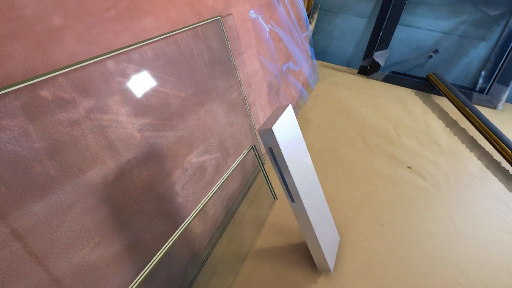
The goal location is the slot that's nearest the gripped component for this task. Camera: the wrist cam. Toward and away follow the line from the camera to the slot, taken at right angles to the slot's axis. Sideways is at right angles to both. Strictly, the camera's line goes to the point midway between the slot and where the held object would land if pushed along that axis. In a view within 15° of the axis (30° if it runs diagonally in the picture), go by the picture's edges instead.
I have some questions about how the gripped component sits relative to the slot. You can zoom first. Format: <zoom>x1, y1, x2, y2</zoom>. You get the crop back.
<zoom>80, 18, 350, 288</zoom>
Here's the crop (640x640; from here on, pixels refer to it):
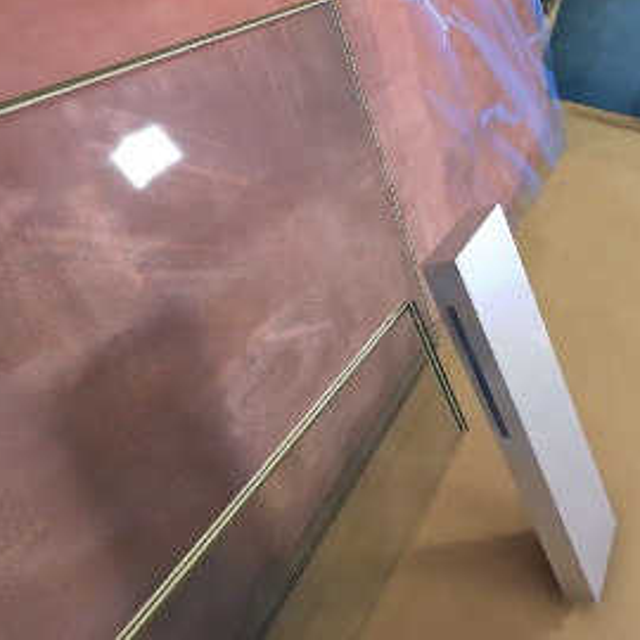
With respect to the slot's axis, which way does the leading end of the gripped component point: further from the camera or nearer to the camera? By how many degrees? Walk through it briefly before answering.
If it were straight, the gripped component would be seen about 46° from end-on
It's seen about 45° from end-on
Its back end leans 46 - 45 = 1° nearer to the camera, so its leading end points further from the camera
Answer: Further, 1°
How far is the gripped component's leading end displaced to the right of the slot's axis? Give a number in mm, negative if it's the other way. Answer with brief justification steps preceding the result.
Leading end at (440, 365), slot at (479, 375)
Gap along the axis ≈ 3.6 mm
Pushed straight in, it lands at (444, 359)
Its miss has a component of 38.2 px to the left
Scale that way ≈ 3.16 px/mm
Offset = 38.2 / 3.16 = 12.1 mm
Answer: -12.1
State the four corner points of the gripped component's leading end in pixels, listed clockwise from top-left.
(407, 298), (413, 297), (470, 426), (464, 426)
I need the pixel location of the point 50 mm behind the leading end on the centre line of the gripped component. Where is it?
(365, 482)
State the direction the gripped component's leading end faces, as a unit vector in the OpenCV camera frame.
[0.41, -0.51, 0.75]
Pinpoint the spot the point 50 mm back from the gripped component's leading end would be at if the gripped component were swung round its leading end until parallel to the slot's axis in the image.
(365, 484)
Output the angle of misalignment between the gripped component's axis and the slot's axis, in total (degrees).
1°
